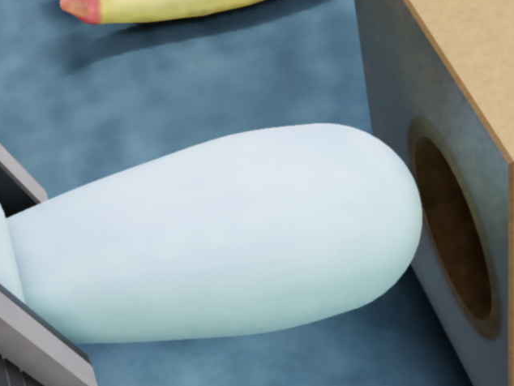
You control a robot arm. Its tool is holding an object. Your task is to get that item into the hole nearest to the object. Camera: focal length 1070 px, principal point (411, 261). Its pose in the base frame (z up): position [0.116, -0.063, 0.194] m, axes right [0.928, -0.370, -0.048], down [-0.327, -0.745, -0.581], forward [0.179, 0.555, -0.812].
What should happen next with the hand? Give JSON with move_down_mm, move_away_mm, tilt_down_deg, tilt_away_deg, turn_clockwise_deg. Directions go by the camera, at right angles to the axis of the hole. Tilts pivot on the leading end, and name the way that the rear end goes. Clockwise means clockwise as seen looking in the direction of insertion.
{"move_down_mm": 6.8, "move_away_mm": 9.7, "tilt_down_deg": 6, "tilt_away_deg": 10, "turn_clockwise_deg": 0}

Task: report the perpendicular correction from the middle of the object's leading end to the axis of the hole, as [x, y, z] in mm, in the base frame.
[0.0, 0.3, -11.8]

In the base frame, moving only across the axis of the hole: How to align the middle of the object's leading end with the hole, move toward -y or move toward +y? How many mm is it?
+y, 0.3 mm

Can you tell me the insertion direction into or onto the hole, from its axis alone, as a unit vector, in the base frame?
[1.00, 0.00, 0.00]

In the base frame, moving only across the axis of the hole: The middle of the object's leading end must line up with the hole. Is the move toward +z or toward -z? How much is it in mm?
-z, 11.8 mm

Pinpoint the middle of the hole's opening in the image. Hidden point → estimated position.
(451, 229)

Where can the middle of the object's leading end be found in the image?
(413, 200)

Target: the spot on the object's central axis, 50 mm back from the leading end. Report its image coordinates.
(108, 263)

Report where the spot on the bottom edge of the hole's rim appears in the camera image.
(483, 321)

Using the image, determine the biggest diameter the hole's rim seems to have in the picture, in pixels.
195 px

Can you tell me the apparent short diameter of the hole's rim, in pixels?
44 px

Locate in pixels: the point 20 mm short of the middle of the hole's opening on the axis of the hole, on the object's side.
(344, 266)

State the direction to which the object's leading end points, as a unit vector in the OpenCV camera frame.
[0.91, -0.21, 0.35]

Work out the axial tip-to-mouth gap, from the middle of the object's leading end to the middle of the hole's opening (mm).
6.7 mm

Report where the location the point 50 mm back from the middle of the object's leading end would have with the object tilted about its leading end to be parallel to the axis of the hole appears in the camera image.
(119, 301)

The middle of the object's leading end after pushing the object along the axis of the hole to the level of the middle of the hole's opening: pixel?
(450, 187)

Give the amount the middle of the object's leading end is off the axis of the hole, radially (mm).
11.8 mm
